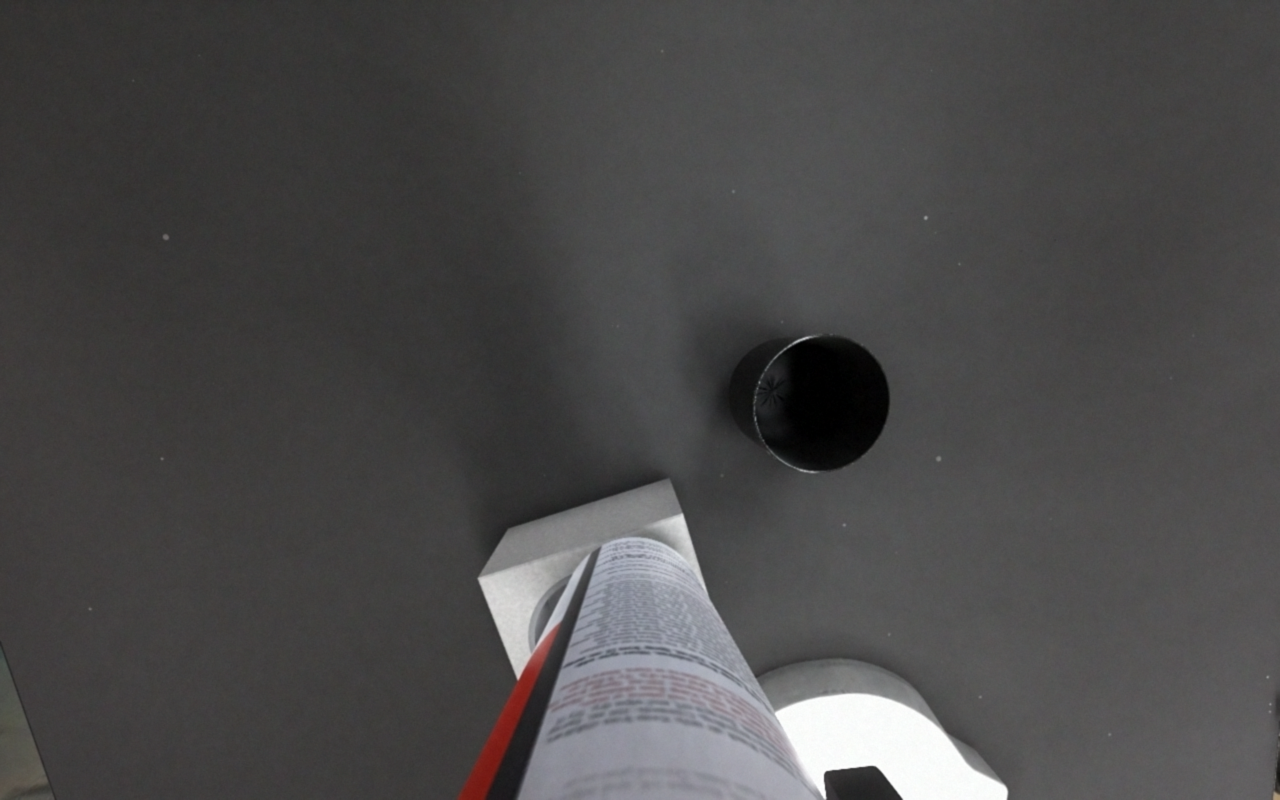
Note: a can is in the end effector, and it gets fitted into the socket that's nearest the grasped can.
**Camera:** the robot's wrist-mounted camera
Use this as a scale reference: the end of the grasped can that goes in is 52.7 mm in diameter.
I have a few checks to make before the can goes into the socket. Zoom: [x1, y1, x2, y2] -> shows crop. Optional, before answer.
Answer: [420, 270, 950, 800]
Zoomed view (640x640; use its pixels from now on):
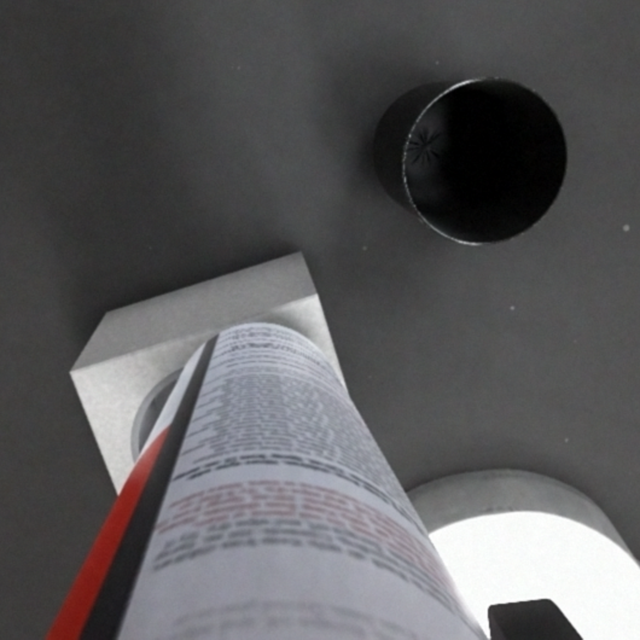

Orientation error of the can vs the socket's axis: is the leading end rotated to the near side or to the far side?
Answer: Far side

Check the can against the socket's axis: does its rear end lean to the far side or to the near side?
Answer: Near side

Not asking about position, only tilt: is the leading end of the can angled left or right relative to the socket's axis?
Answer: Right

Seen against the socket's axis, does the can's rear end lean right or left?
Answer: Left

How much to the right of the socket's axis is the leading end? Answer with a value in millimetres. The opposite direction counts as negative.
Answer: 12.9

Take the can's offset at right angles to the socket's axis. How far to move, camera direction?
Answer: 19.5 mm away from the camera.

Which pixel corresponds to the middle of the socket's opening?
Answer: (218, 441)

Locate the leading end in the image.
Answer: (258, 406)

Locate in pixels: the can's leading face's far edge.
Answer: (256, 496)

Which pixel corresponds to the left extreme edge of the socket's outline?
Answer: (138, 442)

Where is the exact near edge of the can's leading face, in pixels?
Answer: (259, 321)

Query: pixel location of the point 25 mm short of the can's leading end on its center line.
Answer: (258, 440)

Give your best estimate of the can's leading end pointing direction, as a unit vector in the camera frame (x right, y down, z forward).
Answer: [-0.02, 0.15, 0.99]

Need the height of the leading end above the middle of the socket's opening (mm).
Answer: 10.5 mm

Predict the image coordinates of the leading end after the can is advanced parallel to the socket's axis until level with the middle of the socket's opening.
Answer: (257, 387)
